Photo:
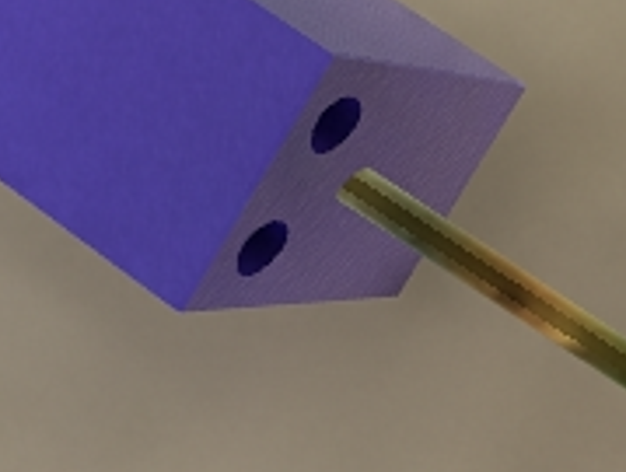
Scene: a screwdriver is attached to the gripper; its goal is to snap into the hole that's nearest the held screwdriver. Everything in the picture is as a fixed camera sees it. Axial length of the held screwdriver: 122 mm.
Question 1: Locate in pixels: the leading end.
(350, 182)

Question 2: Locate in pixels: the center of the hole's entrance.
(336, 125)

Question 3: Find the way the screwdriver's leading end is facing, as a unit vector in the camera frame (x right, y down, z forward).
[-0.80, -0.55, 0.24]

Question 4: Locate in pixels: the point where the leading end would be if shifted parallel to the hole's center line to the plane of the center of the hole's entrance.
(319, 160)

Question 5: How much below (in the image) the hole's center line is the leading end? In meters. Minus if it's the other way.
+0.0031

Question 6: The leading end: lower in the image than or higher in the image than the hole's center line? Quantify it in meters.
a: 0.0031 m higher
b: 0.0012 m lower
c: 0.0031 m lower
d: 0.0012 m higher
c

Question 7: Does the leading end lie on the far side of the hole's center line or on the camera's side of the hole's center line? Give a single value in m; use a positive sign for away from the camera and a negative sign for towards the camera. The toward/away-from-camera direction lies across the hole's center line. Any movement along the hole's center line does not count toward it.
+0.0015

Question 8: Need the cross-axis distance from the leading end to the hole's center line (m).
0.0034 m
